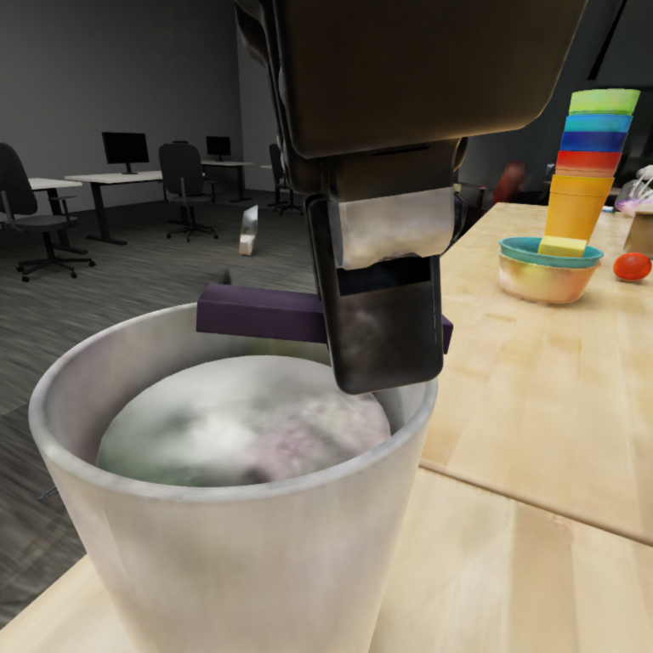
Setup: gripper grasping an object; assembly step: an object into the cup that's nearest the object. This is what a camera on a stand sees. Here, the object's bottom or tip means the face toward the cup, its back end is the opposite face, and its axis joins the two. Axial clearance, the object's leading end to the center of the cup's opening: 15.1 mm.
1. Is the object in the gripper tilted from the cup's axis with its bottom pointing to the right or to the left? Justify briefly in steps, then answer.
Bottom at (322, 332)
10 mm back along its center line: (328, 290)
If it were straight, that would be at (324, 291)
The difference has a component of 4.7 px to the right
At about 4.55 px/mm, that's 4.7 / 4.55 = 1.0 mm
Its back end leans asin(1.0 / 10) = 6° that way, so its bottom points to the left
So: Left
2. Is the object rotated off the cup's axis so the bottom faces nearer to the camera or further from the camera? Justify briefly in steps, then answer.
Bottom at (322, 332)
10 mm back along its center line: (328, 290)
If it were straight, that would be at (324, 291)
The difference has a component of 1.1 px further from the camera
At about 1.57 px/mm, that's 1.1 / 1.57 = 0.7 mm
Its back end leans asin(0.7 / 10) = 4° that way, so its bottom points nearer to the camera
So: Nearer
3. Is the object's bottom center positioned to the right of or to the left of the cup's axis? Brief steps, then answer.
Bottom at (322, 332), cup at (249, 357)
Gap along the axis ≈ 15.1 mm
Pushed straight in, it lands at (321, 389)
Its miss has a component of 71.0 px to the right
Scale that way ≈ 3.88 px/mm
Offset = 71.0 / 3.88 = 18.3 mm
So: Right
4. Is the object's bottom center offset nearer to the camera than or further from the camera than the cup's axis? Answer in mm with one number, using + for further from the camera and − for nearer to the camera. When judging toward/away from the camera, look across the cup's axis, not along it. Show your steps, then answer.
Bottom at (322, 332), cup at (249, 357)
Gap along the axis ≈ 15.1 mm
Pushed straight in, it lands at (321, 389)
Its miss has a component of 33.2 px nearer to the camera
Scale that way ≈ 1.97 px/mm
Offset = 33.2 / 1.97 = 16.9 mm
So: -16.9
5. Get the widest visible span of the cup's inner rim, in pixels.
379
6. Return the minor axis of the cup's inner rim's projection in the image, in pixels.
191
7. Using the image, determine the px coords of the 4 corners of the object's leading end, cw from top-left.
(209, 311), (427, 332), (446, 355), (194, 333)
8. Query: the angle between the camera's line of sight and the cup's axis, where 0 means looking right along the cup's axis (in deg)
62
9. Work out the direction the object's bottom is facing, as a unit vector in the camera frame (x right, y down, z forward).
[-0.12, 0.94, 0.33]
